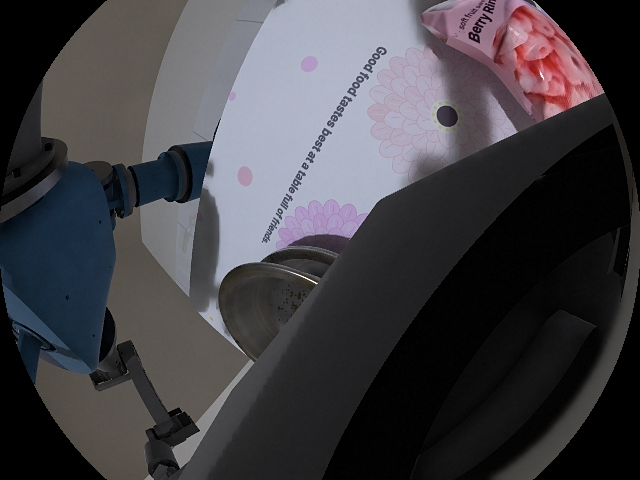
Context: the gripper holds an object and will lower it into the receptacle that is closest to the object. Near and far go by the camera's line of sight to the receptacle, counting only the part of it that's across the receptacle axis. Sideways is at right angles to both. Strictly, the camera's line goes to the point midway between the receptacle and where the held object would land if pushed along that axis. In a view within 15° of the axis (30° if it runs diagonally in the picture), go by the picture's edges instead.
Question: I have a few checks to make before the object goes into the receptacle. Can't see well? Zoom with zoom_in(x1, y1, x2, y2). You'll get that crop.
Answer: zoom_in(230, 190, 440, 400)
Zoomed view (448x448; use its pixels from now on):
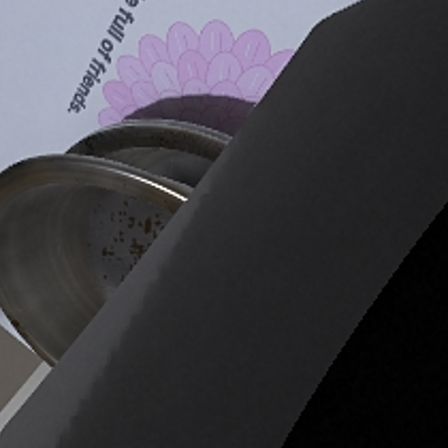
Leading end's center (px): x=172, y=264
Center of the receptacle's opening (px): x=179, y=277
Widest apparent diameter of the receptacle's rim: 291 px
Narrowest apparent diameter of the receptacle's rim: 195 px
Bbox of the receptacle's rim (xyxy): [57, 146, 326, 369]
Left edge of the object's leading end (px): x=94, y=213
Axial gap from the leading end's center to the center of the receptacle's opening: 1.3 mm
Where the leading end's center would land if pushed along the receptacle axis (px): x=173, y=263
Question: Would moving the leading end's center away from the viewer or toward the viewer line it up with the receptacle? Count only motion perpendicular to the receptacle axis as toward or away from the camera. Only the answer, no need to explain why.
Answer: Away
